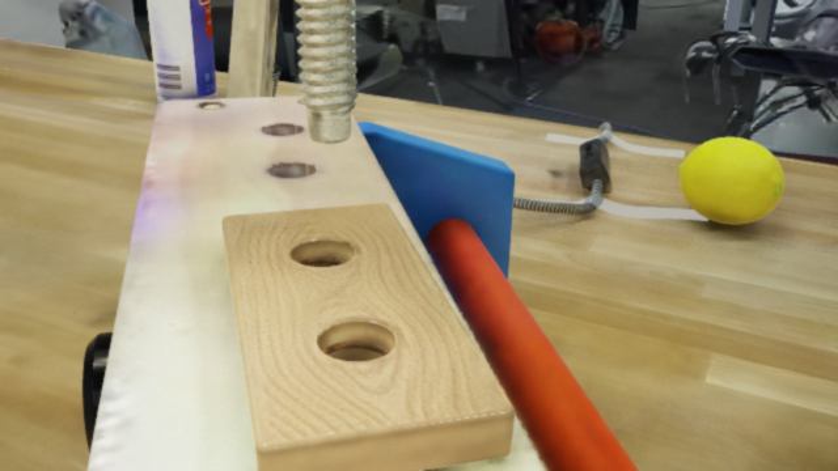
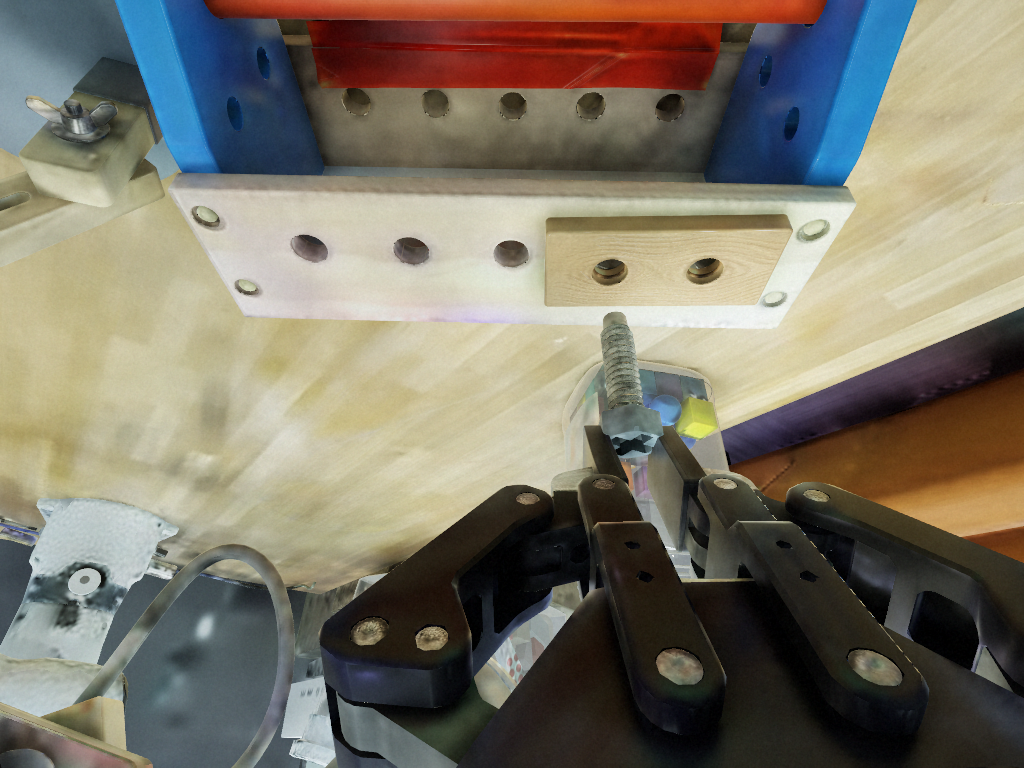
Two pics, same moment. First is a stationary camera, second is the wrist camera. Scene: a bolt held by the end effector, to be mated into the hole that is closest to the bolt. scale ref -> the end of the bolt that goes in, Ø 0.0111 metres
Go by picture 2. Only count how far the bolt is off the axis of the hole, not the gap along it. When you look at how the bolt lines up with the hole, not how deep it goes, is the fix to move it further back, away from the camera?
Yes
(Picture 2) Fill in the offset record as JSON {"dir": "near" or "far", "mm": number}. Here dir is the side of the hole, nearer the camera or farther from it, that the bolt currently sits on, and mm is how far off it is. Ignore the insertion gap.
{"dir": "near", "mm": 2.3}
